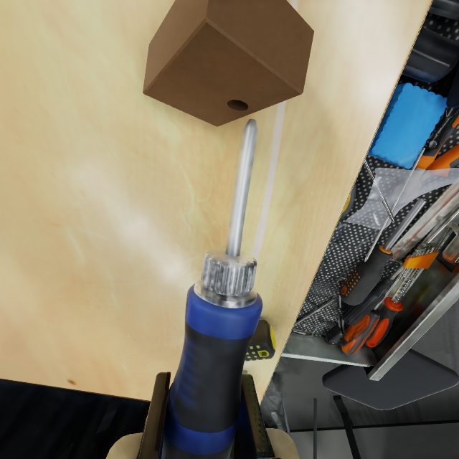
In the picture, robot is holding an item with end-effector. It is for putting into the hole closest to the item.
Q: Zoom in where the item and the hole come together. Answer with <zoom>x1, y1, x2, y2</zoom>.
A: <zoom>190, 80, 310, 200</zoom>
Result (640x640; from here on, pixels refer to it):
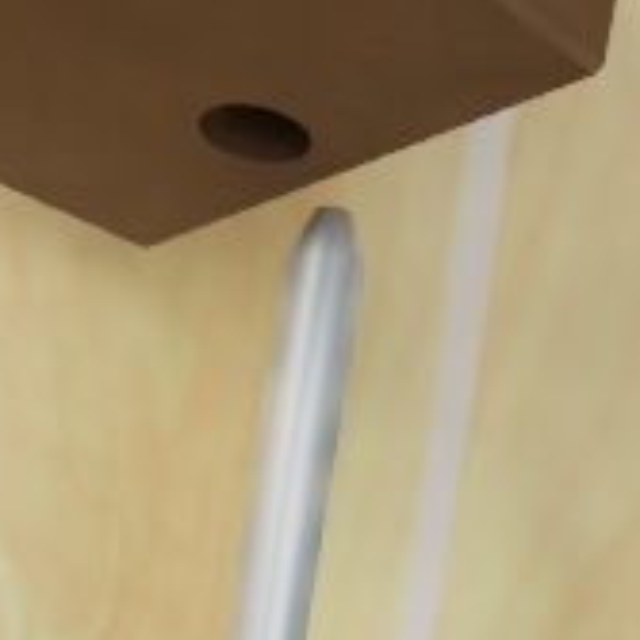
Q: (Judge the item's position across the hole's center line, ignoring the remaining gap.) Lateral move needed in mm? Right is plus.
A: -7 mm
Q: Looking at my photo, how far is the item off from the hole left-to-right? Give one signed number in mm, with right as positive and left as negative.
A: +7 mm
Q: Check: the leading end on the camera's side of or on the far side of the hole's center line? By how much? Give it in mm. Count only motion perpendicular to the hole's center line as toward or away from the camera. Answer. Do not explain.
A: 0 mm
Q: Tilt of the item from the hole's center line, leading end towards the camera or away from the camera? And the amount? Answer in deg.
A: Towards, 4 deg
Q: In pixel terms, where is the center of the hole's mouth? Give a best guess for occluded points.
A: (254, 134)
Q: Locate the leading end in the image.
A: (334, 213)
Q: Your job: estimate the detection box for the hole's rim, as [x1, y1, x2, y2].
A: [198, 104, 311, 162]
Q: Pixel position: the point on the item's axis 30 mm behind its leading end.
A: (265, 603)
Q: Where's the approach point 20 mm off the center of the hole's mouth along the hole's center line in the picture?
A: (211, 397)
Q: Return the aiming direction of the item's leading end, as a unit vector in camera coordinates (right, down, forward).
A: [0.17, -0.98, -0.14]
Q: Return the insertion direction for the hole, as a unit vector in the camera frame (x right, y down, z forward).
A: [0.17, -0.98, -0.07]
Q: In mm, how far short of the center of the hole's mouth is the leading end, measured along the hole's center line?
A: 5 mm
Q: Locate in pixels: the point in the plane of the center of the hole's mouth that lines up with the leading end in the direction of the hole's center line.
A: (345, 149)
